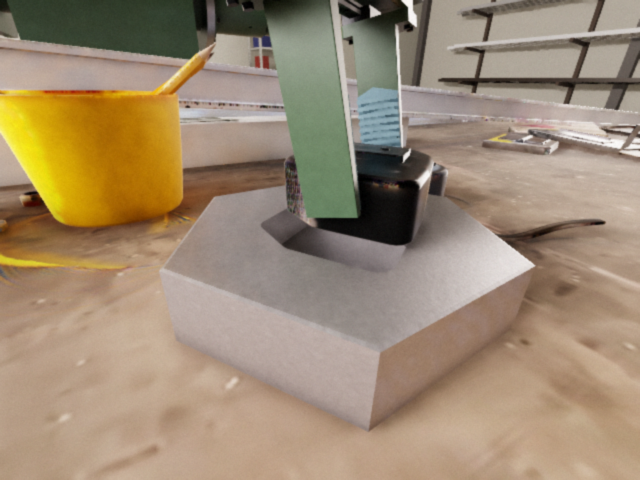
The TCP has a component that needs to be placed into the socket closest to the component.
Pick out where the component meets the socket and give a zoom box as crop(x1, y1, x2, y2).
crop(180, 10, 540, 370)
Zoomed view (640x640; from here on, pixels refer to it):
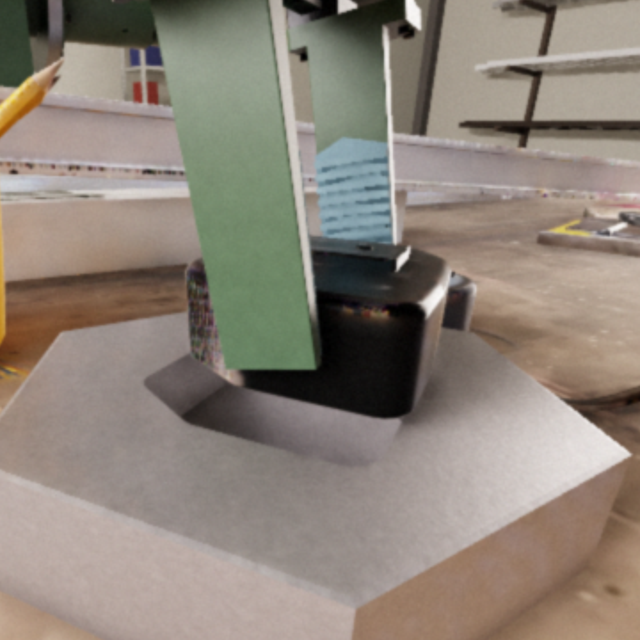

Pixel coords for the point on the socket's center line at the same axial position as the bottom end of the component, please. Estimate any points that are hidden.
(287, 372)

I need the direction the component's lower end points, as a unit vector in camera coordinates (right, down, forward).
[-0.01, 0.89, 0.45]

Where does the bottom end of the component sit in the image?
(318, 354)

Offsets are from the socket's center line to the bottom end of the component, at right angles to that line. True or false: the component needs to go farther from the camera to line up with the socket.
False

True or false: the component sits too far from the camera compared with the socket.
True

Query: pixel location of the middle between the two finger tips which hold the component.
(326, 317)

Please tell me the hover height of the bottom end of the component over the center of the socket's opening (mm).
2.0

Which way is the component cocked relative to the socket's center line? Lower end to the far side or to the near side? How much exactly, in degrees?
0 degrees

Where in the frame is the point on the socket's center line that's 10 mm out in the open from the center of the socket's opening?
(288, 346)

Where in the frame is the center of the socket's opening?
(286, 378)

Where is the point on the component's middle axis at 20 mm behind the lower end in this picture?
(323, 290)

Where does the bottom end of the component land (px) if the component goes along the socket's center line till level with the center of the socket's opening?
(317, 360)
